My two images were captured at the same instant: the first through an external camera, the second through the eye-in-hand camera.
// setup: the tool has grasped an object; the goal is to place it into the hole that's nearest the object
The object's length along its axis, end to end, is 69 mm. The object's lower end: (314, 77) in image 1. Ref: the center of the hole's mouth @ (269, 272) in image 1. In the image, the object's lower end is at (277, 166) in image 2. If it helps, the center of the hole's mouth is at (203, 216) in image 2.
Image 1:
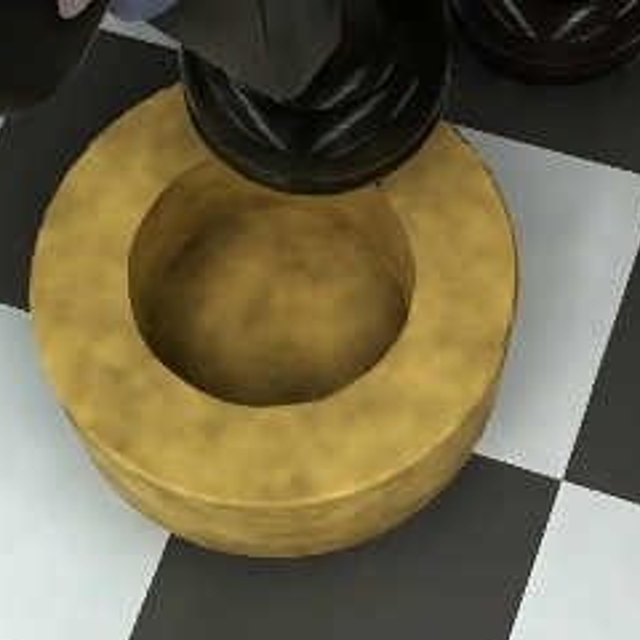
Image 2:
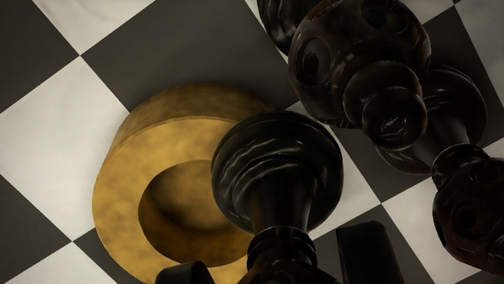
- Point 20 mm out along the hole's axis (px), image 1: (257, 174)

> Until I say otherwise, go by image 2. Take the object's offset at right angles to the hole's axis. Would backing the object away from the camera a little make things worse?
No

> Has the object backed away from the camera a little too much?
No
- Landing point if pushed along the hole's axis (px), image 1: (315, 88)

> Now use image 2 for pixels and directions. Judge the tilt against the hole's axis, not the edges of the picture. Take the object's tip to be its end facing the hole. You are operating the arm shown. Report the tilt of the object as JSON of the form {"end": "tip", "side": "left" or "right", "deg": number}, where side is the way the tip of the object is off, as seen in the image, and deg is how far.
{"end": "tip", "side": "right", "deg": 2}
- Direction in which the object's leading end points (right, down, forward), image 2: [0.00, -0.53, 0.85]

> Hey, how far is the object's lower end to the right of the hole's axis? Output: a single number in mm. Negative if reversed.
+16.8

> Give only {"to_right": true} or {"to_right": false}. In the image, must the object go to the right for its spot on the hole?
{"to_right": false}
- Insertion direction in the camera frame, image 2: [-0.03, -0.47, 0.88]
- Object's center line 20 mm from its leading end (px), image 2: (281, 228)
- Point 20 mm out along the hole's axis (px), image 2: (198, 276)
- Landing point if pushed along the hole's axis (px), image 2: (276, 161)

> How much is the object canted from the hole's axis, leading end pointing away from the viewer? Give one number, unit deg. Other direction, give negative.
-4

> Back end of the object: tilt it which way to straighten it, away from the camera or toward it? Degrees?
Toward the camera, 4°

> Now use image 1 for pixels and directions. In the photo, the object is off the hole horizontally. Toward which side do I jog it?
The left side
